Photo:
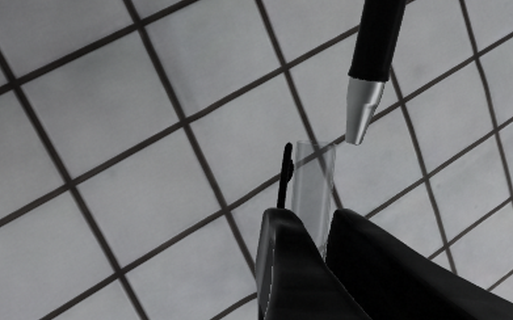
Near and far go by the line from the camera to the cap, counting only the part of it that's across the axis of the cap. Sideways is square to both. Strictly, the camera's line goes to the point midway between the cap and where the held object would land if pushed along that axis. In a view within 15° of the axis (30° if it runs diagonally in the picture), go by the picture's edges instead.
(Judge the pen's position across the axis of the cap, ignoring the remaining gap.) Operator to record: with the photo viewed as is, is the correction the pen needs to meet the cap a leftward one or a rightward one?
Leftward

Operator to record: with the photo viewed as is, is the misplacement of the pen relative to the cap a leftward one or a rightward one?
Rightward

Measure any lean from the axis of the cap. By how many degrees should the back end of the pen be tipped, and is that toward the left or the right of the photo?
6.0°, toward the left.

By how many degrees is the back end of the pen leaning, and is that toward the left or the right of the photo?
6.0°, toward the right.

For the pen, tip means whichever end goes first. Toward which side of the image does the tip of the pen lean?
Left

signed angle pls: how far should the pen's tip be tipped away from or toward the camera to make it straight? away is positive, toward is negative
-7.0°

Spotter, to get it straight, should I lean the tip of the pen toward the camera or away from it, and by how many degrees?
Toward the camera, 7.0°
